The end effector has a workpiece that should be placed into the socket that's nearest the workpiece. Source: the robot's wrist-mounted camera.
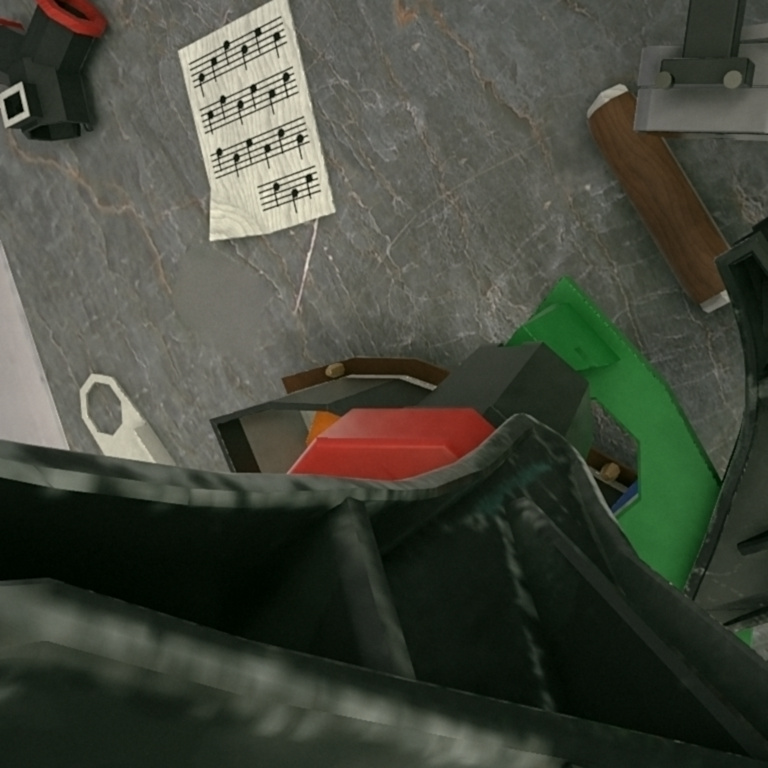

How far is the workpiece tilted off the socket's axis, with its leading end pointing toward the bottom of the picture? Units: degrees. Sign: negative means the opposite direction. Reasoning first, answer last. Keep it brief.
Leading end at (520, 408)
10 mm back along its center line: (513, 418)
If it were straight, that would be at (506, 415)
The difference has a component of 2.5 px toward the bottom of the picture
At about 3.46 px/mm, that's 2.5 / 3.46 = 0.7 mm
Its back end leans asin(0.7 / 10) = 4° that way, so its leading end points toward the top of the picture
Answer: -4
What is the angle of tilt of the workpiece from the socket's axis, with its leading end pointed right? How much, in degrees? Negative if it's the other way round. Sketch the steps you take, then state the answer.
Leading end at (520, 408)
10 mm back along its center line: (513, 418)
If it were straight, that would be at (506, 415)
The difference has a component of 6.2 px right
At about 3.38 px/mm, that's 6.2 / 3.38 = 1.8 mm
Its back end leans asin(1.8 / 10) = 10° that way, so its leading end points left
Answer: -10
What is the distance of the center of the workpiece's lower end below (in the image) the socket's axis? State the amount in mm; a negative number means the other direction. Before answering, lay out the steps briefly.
Leading end at (520, 408), socket at (569, 465)
Gap along the axis ≈ 38.7 mm
Pushed straight in, it lands at (565, 382)
Its miss has a component of 81.1 px toward the top of the picture
Scale that way ≈ 2.9 px/mm
Offset = 81.1 / 2.9 = 28.0 mm
Answer: -28.0
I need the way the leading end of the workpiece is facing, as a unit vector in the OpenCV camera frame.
[0.36, -0.28, 0.89]
